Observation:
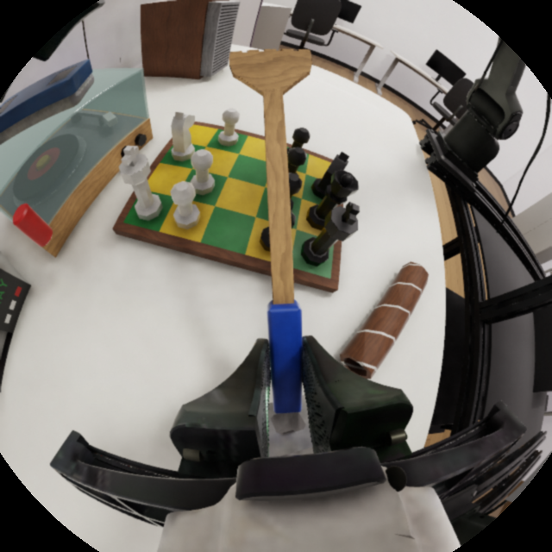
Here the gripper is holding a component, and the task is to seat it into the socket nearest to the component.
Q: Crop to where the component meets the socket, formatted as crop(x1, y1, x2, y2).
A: crop(220, 320, 360, 460)
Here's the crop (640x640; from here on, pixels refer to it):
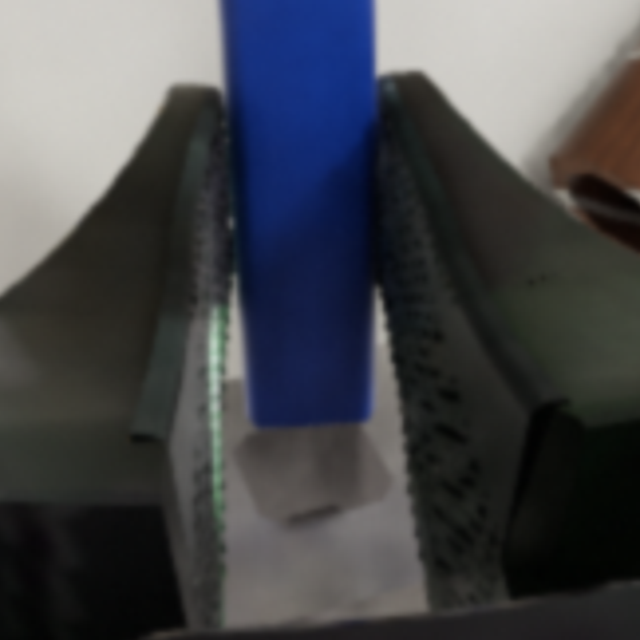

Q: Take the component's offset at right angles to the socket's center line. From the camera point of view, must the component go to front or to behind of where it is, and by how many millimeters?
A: To front, 8 mm

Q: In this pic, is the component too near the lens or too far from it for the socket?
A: Too far

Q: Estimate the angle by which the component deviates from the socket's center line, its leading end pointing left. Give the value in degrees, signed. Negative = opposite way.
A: -1

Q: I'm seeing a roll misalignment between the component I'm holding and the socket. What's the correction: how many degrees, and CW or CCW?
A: 16° CCW

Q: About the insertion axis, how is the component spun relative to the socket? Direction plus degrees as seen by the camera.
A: CW 16°
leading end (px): [308, 397]
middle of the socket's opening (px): [312, 467]
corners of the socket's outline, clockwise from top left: [226, 438], [352, 408], [403, 494], [266, 531]
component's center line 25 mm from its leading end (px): [303, 244]
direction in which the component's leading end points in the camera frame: [0.05, 0.99, 0.16]
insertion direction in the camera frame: [0.04, 0.98, 0.18]
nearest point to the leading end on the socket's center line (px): [311, 440]
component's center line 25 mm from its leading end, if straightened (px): [306, 246]
